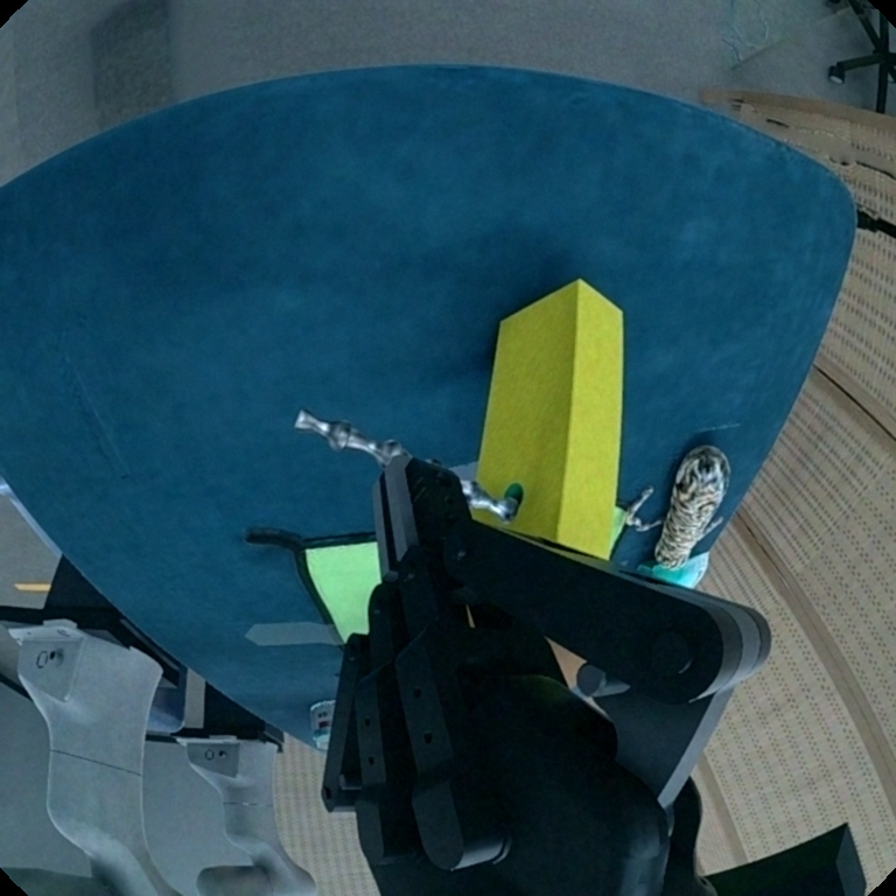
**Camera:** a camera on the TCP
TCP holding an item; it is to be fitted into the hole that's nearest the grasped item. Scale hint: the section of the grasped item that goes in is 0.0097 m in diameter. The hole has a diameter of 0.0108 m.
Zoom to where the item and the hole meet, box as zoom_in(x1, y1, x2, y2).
zoom_in(450, 460, 570, 580)
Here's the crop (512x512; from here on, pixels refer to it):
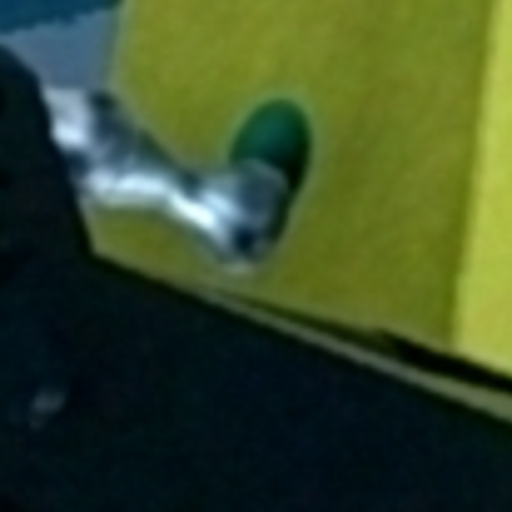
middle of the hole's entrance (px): (268, 161)
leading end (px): (257, 222)
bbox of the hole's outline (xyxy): [231, 105, 307, 217]
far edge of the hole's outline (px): (234, 152)
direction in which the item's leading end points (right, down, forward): [0.83, 0.39, 0.40]
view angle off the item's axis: 55.3°
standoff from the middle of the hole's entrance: 7.2 mm
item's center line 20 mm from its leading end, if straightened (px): (73, 173)
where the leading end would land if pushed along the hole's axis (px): (316, 237)

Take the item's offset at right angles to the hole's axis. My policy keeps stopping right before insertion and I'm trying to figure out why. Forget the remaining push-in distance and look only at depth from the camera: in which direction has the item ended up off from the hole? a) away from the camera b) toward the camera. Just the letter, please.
b

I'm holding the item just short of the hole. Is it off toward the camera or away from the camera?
It's off toward the camera.

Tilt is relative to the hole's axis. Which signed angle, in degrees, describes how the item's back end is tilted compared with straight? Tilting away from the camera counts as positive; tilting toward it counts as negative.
+4.5°

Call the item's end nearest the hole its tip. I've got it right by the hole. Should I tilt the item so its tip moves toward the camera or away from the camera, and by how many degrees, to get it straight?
Tip away from the camera, 4.5°

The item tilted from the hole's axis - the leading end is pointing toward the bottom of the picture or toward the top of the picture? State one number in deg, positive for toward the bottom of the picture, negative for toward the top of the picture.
6.4
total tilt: 7.9°
